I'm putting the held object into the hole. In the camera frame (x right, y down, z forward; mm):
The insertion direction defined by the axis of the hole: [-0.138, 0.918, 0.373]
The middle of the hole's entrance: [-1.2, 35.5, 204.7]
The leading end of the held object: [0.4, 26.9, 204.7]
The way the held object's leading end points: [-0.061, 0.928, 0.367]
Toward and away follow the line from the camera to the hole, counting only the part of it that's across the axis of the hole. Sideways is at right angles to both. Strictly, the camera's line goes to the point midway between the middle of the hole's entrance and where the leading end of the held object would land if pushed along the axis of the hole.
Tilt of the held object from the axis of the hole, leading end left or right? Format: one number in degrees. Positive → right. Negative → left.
4
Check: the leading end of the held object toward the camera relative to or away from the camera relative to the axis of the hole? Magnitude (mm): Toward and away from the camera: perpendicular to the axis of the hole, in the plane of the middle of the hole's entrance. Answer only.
Away, 3.2 mm
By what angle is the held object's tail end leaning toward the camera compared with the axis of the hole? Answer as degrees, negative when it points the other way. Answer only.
0
